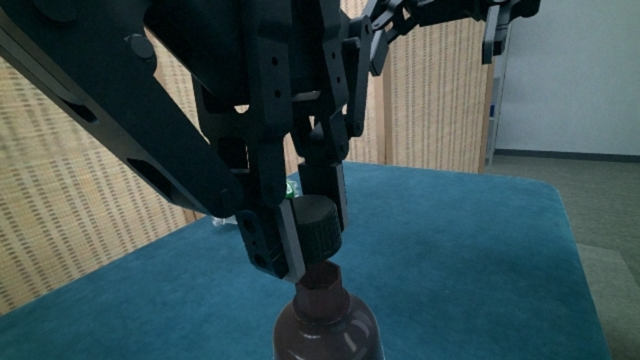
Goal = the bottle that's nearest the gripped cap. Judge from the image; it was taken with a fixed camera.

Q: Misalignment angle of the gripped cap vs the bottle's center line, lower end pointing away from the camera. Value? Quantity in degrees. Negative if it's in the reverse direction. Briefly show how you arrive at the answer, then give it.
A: Lower end at (310, 243)
10 mm back along its center line: (306, 226)
If it were straight, that would be at (308, 225)
The difference has a component of 0.4 px towards the camera
At about 1.07 px/mm, that's 0.4 / 1.07 = 0.4 mm
Its top leans asin(0.4 / 10) = 2° that way, so its lower end points away from the camera
Final answer: 2
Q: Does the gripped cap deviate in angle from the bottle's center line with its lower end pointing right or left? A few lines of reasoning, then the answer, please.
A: Lower end at (310, 243)
10 mm back along its center line: (306, 226)
If it were straight, that would be at (308, 225)
The difference has a component of 1.5 px left
At about 2.14 px/mm, that's 1.5 / 2.14 = 0.7 mm
Its top leans asin(0.7 / 10) = 4° that way, so its lower end points right
Final answer: right
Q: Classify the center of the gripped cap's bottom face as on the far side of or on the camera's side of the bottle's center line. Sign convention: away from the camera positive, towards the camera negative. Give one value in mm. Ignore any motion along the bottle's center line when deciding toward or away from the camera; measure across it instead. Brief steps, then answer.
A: Lower end at (310, 243), bottle at (317, 274)
Gap along the axis ≈ 19.7 mm
Pushed straight on, it lands at (314, 276)
Its miss has a component of 1.8 px towards the camera
Scale that way ≈ 1.33 px/mm
Offset = 1.8 / 1.33 = 1.4 mm
Final answer: -1.4
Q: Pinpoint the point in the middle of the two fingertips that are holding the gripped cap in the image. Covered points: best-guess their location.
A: (306, 237)
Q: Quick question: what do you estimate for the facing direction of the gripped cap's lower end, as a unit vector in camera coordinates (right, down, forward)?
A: [0.16, 0.91, 0.38]
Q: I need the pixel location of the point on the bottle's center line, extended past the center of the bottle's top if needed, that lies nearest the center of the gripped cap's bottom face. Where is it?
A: (314, 241)
